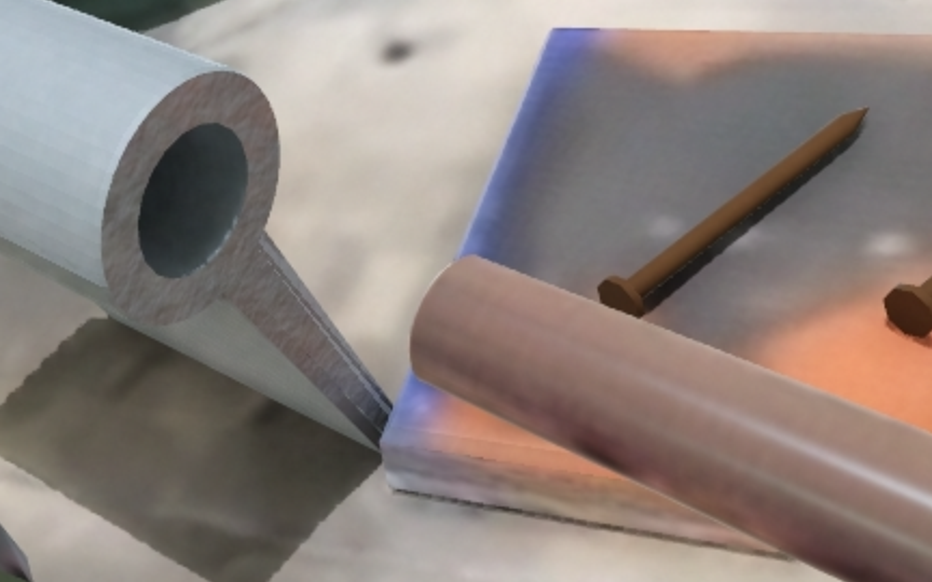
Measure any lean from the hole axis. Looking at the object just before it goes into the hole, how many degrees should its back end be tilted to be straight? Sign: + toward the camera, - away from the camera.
+6.1°

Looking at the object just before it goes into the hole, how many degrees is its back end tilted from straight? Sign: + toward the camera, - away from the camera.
-6.1°

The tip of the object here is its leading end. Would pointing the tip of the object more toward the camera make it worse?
Yes
